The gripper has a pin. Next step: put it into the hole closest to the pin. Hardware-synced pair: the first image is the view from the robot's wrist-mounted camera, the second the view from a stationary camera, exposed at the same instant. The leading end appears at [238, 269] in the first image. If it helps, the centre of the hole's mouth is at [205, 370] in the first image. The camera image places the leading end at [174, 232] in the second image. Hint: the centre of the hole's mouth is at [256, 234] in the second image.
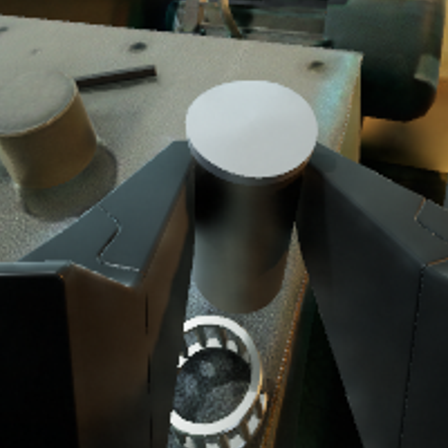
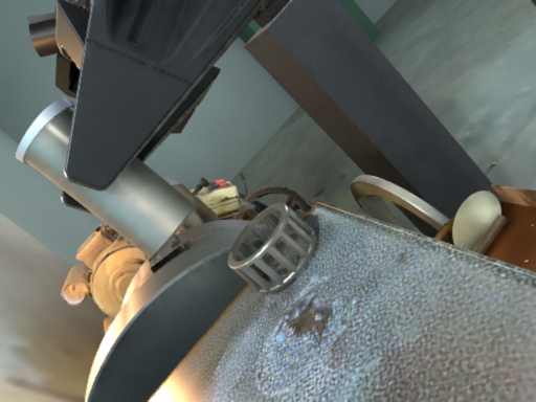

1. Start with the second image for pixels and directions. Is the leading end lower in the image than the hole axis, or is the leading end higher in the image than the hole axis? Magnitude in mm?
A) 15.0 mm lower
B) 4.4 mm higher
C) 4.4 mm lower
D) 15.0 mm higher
A
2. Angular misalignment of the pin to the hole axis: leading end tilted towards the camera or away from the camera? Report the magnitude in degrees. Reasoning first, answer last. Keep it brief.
If it were straight, the pin would be seen about 78° from end-on
It's seen about 88° from end-on
Its tail end leans 88 - 78 = 10° away from the camera, so its leading end points towards the camera
Final answer: towards, 10°
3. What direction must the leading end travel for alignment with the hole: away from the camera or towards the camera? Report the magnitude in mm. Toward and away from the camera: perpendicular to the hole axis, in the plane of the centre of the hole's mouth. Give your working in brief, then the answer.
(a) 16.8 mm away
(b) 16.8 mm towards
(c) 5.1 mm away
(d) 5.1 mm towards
The second image: leading end at [174, 232], hole at [256, 234]
The first image: leading end at [238, 269], hole at [205, 370]
Let g be the gap along the axis, d the offset away from the second image's camera, and s the offset downward in the second image
s ≈ 15.0 mm
In the second image it looks 18.1 mm out along the axis: 0.94 g + 0.33 d - 0.02 s = 18.1
In the first image it looks 13.6 mm across the axis (right is positive): 0.76 d + 0.65 s = 13.6
Solving: g = 17.8 mm, d = 5.1 mm
Final answer: d
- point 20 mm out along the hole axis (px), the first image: [190, 325]
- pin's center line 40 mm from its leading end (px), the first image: [249, 145]
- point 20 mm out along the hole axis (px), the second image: [206, 189]
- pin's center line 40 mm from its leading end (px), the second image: [60, 141]
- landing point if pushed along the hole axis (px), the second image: [219, 269]
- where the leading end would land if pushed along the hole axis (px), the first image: [247, 310]
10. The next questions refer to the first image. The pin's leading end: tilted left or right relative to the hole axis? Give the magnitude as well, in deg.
left, 9°
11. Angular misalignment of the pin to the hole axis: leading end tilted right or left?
left
